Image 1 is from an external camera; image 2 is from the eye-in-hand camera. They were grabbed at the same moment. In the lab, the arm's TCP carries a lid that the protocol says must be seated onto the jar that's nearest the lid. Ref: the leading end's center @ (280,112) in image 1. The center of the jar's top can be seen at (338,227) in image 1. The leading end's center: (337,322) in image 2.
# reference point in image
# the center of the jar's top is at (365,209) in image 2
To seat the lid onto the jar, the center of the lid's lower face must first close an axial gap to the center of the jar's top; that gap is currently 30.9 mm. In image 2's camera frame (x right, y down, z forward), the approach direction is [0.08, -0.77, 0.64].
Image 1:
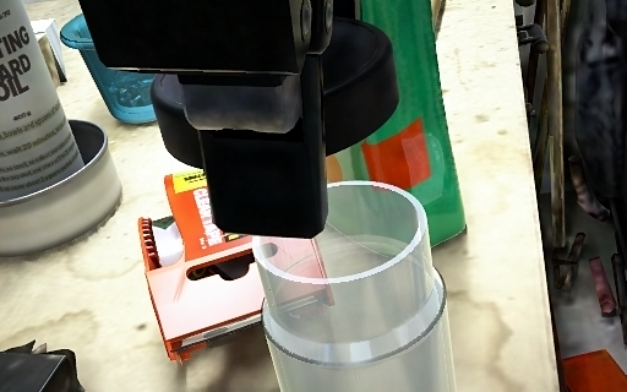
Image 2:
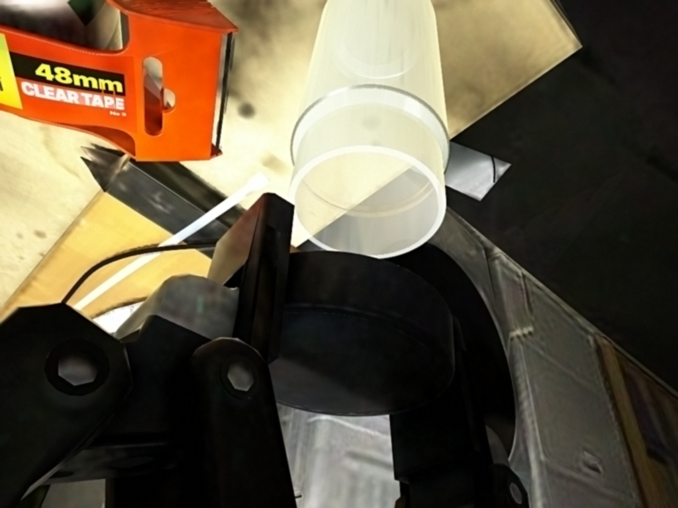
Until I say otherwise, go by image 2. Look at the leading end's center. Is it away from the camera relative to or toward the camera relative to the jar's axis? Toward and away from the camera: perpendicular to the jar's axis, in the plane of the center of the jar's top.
away

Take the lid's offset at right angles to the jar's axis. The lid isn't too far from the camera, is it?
Yes, it is.

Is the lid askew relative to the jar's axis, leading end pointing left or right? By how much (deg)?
right, 1.0°

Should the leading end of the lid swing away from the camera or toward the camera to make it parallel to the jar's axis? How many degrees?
toward, 0.5°

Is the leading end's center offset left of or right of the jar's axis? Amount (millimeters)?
left, 4.5 mm

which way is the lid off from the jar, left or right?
left
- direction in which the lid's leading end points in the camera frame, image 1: [0.18, 0.84, 0.51]
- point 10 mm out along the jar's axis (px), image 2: (363,238)
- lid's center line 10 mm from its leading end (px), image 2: (332,362)
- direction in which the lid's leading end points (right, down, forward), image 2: [0.10, -0.76, 0.64]
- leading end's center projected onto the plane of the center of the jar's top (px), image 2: (347,224)
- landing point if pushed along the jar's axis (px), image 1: (306,230)

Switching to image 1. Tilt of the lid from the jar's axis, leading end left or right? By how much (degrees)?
0.0°
